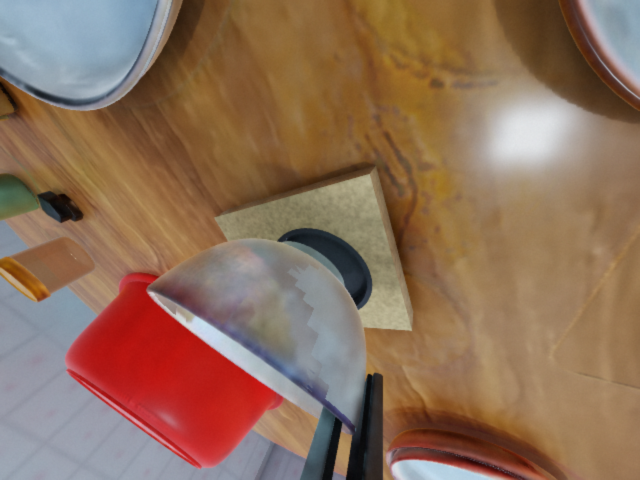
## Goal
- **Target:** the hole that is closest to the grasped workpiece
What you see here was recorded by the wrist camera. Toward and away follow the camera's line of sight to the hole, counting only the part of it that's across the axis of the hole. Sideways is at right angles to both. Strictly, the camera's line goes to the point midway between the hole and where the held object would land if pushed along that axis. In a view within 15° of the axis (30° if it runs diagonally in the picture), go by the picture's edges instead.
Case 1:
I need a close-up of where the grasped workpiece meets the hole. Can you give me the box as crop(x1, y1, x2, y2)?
crop(230, 50, 560, 380)
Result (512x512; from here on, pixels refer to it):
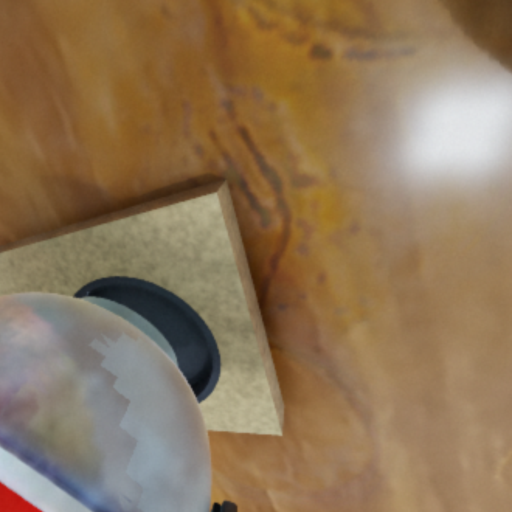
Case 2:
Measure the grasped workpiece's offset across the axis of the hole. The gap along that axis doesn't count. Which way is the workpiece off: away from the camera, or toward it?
toward
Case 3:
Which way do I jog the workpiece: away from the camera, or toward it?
away
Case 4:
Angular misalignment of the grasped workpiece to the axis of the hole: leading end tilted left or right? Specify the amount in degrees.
Right, 1°
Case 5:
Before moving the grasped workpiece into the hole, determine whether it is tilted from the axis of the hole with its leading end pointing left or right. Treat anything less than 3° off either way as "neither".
neither
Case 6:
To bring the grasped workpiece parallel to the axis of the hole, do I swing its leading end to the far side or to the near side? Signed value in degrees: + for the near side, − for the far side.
-14
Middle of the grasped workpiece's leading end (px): (120, 343)
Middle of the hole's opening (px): (137, 350)
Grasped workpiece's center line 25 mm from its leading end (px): (88, 391)
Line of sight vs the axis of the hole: 47°
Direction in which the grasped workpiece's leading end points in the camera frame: [0.47, -0.65, 0.60]
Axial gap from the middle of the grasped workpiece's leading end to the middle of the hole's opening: 26.9 mm
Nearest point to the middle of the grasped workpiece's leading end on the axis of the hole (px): (116, 385)
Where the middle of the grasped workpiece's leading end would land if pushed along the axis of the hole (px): (143, 310)
